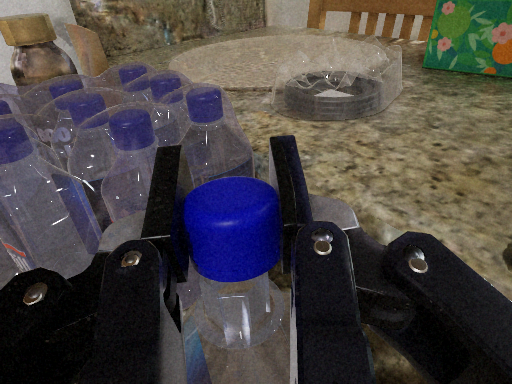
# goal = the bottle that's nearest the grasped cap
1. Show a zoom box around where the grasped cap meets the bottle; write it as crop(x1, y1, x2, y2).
crop(160, 140, 330, 310)
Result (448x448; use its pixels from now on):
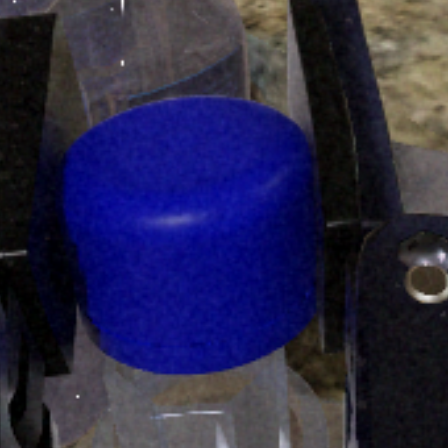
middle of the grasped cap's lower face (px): (202, 291)
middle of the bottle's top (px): (195, 340)
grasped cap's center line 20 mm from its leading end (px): (180, 145)
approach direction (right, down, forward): [0.06, 0.82, 0.57]
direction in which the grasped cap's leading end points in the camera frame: [0.09, 0.88, 0.46]
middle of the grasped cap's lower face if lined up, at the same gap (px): (188, 293)
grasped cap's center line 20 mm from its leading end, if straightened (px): (186, 156)
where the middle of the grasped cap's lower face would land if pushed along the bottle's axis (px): (208, 338)
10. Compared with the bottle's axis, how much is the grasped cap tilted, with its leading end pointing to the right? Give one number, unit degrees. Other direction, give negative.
1
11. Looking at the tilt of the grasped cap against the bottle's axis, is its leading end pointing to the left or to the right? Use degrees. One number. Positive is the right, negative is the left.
1
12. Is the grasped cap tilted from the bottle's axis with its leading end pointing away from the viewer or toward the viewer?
toward
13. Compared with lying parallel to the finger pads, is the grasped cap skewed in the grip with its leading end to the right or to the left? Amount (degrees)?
right, 2 deg
